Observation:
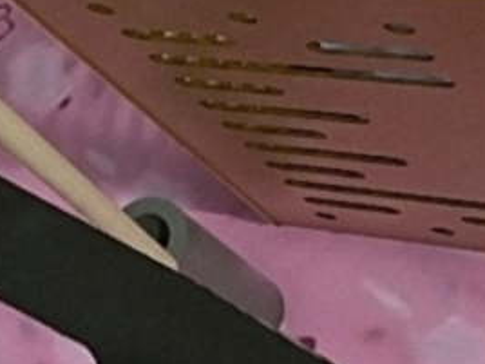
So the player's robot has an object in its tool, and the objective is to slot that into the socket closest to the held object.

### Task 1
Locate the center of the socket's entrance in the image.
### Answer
[147, 236]
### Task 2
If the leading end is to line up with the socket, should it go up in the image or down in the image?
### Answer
Up
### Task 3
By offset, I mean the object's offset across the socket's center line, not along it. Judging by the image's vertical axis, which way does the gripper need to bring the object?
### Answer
Up
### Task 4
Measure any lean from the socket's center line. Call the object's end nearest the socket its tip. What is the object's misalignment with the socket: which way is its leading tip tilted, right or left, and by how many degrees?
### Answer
Right, 2 degrees
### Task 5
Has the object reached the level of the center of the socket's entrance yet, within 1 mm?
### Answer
Yes
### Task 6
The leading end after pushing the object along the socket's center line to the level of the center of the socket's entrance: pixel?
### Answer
[169, 271]
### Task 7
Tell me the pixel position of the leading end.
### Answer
[168, 270]
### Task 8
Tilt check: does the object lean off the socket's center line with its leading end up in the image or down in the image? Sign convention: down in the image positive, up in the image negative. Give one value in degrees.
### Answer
7
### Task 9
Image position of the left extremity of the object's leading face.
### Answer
[156, 273]
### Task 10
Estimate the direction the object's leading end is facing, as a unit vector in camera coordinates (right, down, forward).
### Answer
[0.55, 0.51, 0.67]
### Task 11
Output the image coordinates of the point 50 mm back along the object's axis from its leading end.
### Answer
[29, 148]
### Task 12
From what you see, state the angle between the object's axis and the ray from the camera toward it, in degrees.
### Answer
34 degrees
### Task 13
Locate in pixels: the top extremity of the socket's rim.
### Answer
[145, 213]
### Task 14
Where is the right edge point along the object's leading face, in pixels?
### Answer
[180, 268]
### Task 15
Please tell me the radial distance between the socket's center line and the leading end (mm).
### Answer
7.9 mm
